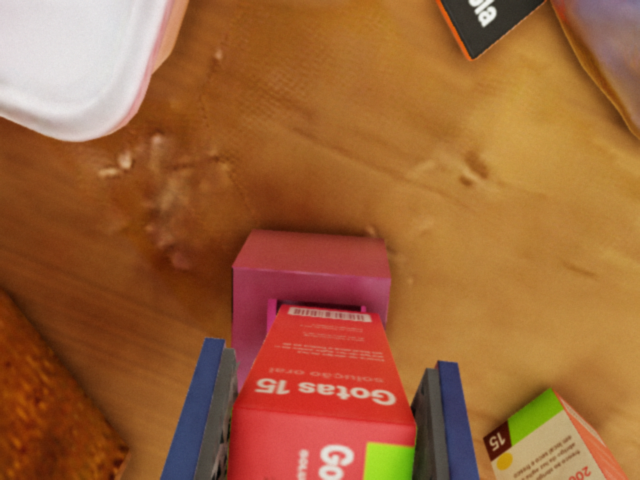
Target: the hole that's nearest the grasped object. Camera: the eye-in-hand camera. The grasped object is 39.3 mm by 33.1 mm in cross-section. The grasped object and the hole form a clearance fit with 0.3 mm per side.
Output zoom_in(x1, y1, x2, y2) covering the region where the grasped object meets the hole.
zoom_in(160, 180, 460, 480)
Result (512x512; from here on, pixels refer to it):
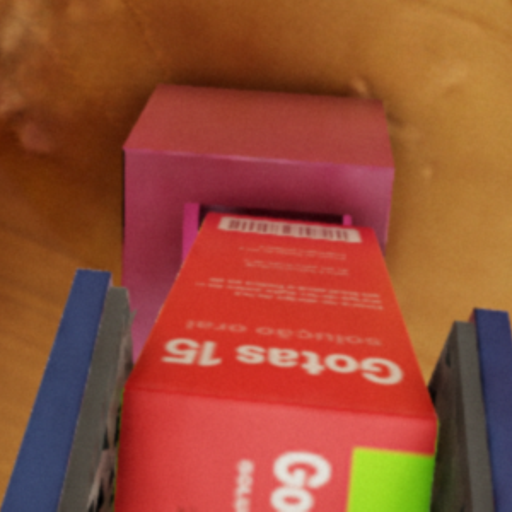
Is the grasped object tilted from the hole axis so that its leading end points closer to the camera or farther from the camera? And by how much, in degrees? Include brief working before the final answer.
If it were straight, the grasped object would be seen about 32° from end-on
It's seen about 18° from end-on
Its rear end leans 32 - 18 = 14° closer to the camera, so its leading end points farther from the camera
So: 14° farther
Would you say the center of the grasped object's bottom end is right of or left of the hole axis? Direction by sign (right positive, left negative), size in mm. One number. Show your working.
Leading end at x=281, y=315, hole at x=262, y=296
Gap along the axis ≈ 7.4 mm
Pushed straight in, it lands at x=282, y=296
Its miss has a component of 20.5 px right
Scale that way ≈ 4.83 px/mm
Offset = 20.5 / 4.83 = 4.2 mm
So: 4.2
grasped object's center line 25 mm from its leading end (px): x=278, y=362
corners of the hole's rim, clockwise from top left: x=183, y=202, x=352, y=215, x=335, y=384, x=178, y=371
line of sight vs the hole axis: 31°
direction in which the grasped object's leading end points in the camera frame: [0.03, -0.09, 1.00]
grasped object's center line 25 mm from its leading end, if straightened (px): x=275, y=393
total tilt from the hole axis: 14°
